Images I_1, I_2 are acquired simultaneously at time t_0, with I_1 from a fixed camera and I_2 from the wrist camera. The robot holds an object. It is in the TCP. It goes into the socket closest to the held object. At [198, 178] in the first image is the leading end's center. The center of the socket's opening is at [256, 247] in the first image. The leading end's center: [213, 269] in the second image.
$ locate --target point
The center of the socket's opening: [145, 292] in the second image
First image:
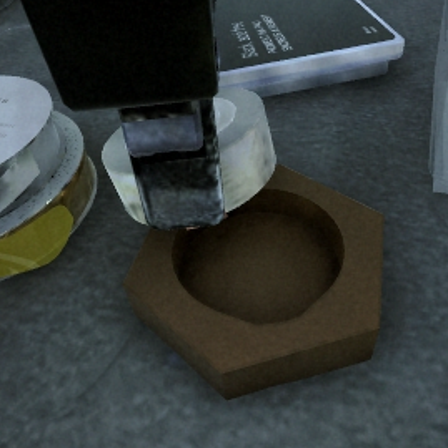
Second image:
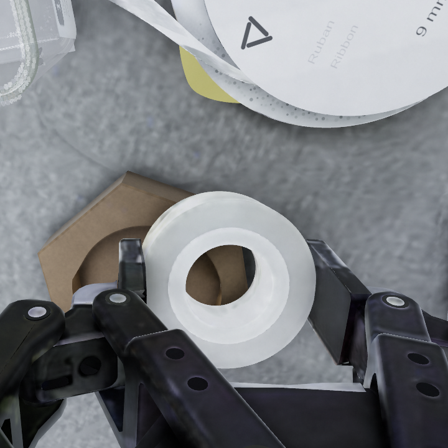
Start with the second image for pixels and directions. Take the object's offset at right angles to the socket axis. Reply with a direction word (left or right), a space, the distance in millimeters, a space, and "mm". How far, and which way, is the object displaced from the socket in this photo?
right 23 mm
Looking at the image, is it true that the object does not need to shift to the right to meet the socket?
Yes
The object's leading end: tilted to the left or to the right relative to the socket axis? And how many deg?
8° left
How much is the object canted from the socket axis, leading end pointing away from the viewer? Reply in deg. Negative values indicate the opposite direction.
11
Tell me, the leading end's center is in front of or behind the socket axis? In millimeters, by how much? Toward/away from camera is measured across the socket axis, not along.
18 mm in front
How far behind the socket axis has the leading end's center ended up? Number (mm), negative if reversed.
-18
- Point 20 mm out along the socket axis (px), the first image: [253, 200]
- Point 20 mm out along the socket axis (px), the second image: [139, 321]
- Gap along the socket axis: 10 mm
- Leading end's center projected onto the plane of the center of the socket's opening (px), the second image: [213, 256]
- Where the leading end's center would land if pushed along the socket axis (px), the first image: [202, 201]
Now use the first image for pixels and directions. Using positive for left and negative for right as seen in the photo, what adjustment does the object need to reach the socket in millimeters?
-16 mm
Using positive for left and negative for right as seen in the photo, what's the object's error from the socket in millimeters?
+16 mm
